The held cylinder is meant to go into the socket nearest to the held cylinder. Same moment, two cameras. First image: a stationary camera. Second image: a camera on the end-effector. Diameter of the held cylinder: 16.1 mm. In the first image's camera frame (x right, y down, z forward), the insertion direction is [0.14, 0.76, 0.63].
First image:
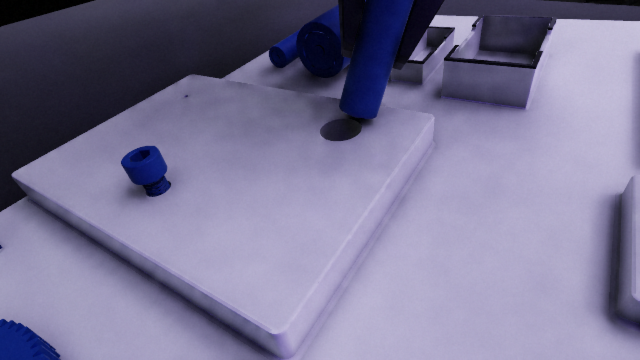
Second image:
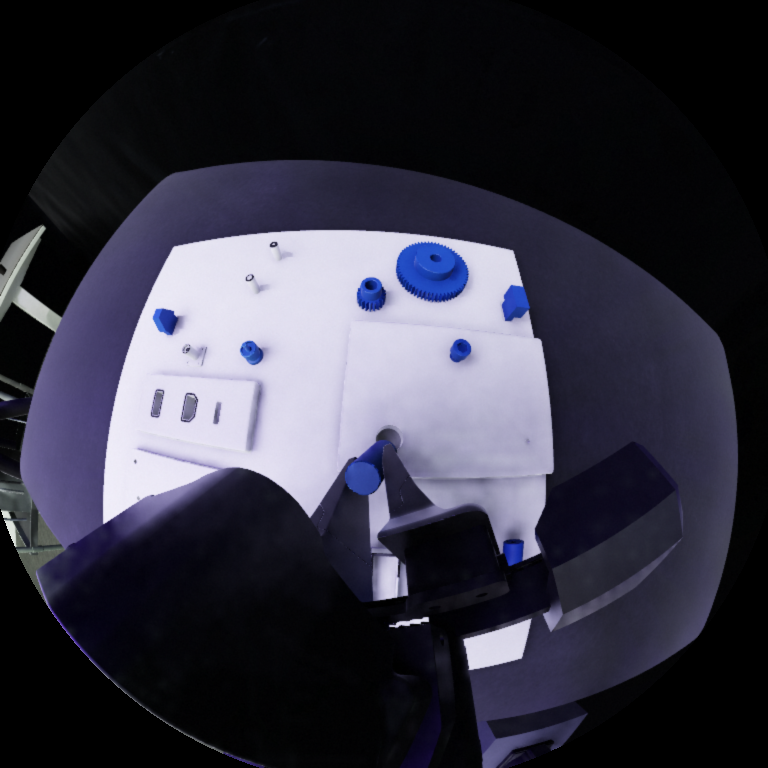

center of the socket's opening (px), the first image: x=340, y=129
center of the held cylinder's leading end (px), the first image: x=357, y=111
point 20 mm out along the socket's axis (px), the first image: x=335, y=83
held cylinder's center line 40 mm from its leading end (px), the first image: x=387, y=6
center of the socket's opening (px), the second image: x=389, y=438
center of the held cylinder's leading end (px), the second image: x=384, y=452
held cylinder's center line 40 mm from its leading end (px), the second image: x=367, y=472
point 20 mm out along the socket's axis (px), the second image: x=392, y=434
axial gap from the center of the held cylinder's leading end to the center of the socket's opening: 0.0037 m
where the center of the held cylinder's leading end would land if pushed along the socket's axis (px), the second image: x=383, y=453
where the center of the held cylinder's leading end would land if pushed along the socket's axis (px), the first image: x=358, y=119
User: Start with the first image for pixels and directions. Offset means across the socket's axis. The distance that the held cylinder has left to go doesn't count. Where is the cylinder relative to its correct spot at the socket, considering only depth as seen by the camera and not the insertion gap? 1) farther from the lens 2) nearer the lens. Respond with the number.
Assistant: 1
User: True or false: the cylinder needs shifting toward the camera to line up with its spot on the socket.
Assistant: True
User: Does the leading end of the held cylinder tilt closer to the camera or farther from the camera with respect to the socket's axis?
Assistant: closer
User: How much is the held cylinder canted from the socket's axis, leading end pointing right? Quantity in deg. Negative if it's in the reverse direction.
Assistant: -20
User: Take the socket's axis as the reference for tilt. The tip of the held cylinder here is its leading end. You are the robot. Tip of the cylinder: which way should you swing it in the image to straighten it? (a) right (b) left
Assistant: a
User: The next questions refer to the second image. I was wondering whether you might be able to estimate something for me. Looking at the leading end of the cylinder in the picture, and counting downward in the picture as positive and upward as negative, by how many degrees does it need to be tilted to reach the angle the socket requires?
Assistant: +17°
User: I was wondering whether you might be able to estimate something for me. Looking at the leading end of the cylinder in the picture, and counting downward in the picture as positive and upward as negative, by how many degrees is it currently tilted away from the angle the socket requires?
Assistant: -17°
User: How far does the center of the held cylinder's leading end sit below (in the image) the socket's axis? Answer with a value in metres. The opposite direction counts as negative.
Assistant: 0.0091
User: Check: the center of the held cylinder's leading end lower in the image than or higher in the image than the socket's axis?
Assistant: lower
